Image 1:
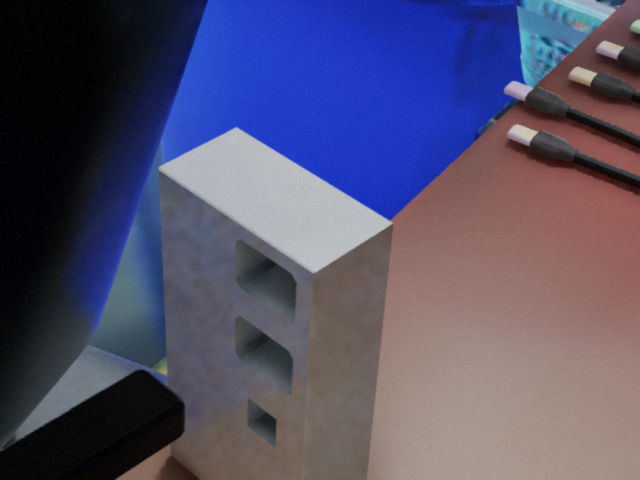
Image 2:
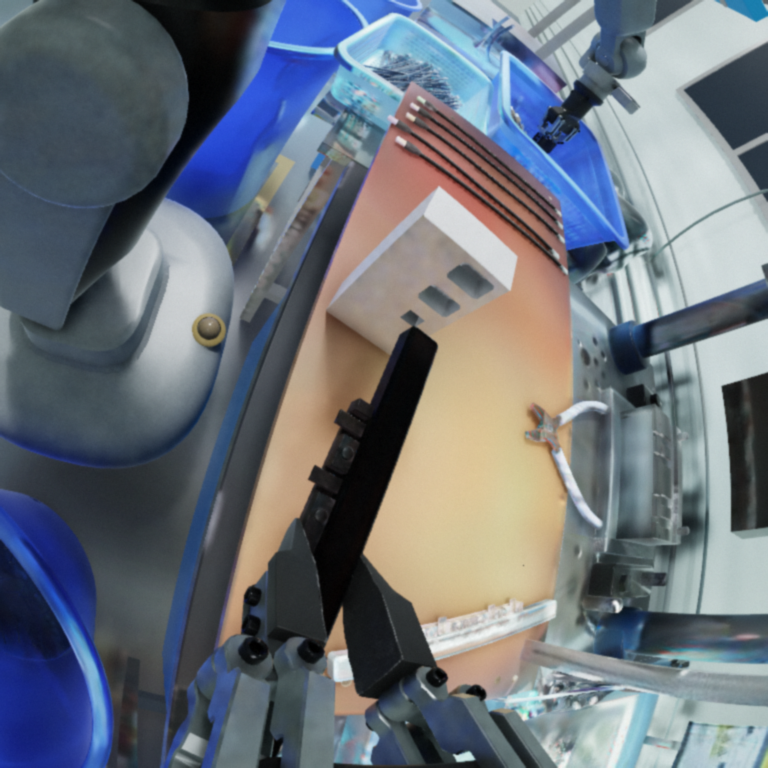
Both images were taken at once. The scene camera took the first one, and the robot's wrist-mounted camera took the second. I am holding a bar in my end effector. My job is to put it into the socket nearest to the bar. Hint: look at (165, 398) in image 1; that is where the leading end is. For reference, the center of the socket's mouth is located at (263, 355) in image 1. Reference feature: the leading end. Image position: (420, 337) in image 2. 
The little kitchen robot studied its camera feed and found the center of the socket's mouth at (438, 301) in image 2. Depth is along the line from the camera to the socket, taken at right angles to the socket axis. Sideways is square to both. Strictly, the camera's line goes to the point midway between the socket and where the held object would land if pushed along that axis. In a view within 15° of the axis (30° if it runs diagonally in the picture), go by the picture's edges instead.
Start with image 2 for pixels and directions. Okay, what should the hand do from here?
Move the bar 2 mm right and 4 mm away from the camera. Then push it straight in.

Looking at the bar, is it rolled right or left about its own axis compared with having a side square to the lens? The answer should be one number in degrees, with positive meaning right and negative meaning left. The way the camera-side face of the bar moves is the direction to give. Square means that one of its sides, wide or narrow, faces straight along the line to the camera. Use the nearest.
26
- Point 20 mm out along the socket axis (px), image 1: (199, 397)
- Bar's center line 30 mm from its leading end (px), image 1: (55, 467)
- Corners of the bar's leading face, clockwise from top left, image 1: (143, 362), (188, 399), (187, 434), (144, 396)
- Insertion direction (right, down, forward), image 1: [0.70, -0.43, 0.58]
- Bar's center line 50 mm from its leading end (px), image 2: (381, 435)
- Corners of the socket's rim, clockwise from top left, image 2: (415, 295), (433, 283), (462, 307), (444, 318)
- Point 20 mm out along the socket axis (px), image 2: (427, 331)
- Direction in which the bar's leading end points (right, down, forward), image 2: [0.34, -0.81, 0.48]
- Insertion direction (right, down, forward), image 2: [0.35, -0.82, 0.46]
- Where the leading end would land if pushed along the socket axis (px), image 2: (436, 295)
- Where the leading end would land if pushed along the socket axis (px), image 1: (253, 341)
